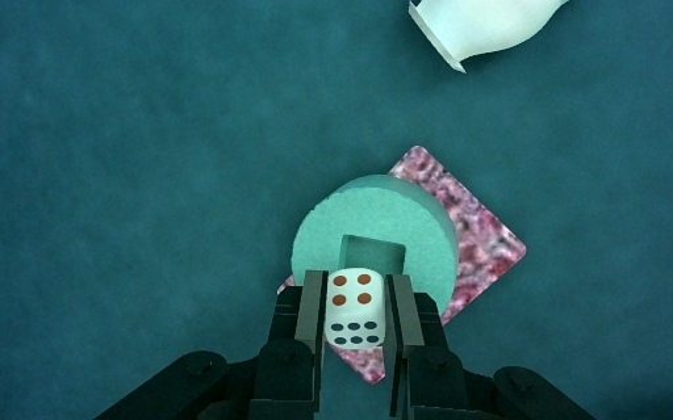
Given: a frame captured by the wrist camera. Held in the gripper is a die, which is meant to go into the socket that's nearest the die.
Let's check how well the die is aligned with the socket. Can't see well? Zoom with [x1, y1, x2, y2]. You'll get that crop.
[290, 210, 450, 370]
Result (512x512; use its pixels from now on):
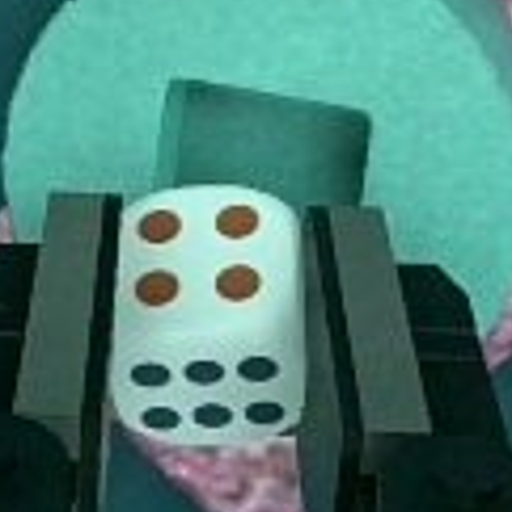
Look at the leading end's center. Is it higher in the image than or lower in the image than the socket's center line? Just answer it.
higher
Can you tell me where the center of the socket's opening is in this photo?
[256, 190]
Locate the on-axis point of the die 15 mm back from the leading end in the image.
[206, 368]
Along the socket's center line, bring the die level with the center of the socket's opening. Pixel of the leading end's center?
[258, 170]
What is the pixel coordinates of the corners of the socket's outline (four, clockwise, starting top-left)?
[165, 74], [374, 111], [346, 307], [143, 266]
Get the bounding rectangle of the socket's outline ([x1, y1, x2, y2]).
[143, 74, 374, 307]
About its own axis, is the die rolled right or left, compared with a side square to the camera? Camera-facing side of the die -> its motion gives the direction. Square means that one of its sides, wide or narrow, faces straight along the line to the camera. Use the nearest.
left
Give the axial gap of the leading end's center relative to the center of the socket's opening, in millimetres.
22.0 mm
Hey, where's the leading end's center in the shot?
[212, 240]
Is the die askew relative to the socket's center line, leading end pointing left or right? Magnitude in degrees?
left, 10°
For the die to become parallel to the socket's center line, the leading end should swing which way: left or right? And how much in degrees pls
right, 10°
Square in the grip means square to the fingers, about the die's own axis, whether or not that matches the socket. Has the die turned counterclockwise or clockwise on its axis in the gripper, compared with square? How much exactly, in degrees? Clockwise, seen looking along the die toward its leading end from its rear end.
counterclockwise, 10°
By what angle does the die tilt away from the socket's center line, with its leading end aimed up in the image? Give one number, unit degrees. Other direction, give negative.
29
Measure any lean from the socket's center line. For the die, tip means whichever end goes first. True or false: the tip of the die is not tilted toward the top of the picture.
False
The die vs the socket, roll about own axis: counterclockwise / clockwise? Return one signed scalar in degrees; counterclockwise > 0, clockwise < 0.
9
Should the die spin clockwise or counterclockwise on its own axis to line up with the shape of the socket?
clockwise
